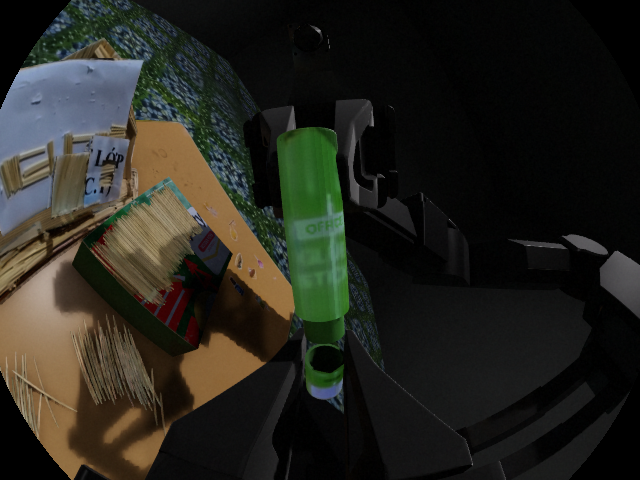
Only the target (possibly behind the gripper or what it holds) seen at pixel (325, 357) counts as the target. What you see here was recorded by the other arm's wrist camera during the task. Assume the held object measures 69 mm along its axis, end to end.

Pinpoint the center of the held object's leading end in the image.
(324, 332)
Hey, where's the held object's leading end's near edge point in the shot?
(323, 344)
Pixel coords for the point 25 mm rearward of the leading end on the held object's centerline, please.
(318, 268)
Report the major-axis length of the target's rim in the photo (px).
35
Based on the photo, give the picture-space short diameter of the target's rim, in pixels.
25
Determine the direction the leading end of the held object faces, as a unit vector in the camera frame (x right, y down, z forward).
[0.09, 0.98, 0.19]
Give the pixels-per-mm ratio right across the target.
2.2
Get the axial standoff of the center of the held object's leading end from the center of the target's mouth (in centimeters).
2.56
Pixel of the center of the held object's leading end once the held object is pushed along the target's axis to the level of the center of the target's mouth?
(323, 372)
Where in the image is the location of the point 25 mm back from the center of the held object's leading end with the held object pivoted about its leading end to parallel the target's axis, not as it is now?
(326, 274)
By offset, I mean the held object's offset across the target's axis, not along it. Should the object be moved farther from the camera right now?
Yes
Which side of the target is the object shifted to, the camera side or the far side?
The camera side, 8.8 mm.
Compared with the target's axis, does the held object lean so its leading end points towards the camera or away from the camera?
Towards
